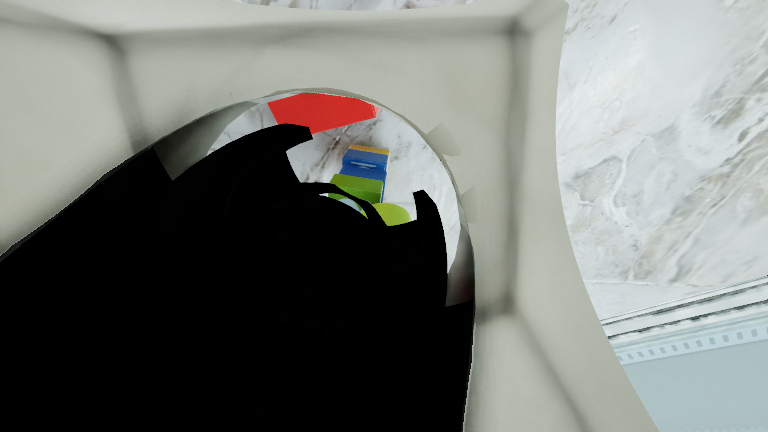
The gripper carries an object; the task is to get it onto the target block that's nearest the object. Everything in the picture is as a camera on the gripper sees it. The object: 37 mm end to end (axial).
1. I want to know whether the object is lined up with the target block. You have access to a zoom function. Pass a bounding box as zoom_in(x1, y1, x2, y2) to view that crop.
zoom_in(250, 120, 490, 360)
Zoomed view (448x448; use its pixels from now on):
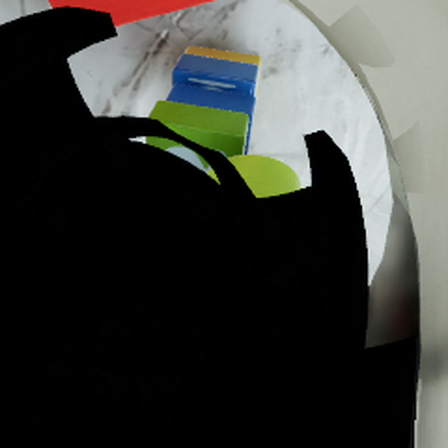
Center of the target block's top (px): [192, 169]
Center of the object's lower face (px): [252, 186]
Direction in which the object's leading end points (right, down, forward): [0.03, -0.76, 0.65]
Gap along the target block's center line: 0.5 cm
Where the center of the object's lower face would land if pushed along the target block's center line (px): [253, 175]
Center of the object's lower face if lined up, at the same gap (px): [188, 180]

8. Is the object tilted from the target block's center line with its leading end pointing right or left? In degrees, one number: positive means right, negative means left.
-7

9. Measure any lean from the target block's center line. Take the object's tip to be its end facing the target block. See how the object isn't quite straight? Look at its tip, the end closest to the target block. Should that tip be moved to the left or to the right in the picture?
Right

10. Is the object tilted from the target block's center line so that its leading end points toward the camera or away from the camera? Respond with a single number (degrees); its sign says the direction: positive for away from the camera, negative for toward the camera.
-11

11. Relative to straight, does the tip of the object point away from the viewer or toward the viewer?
toward
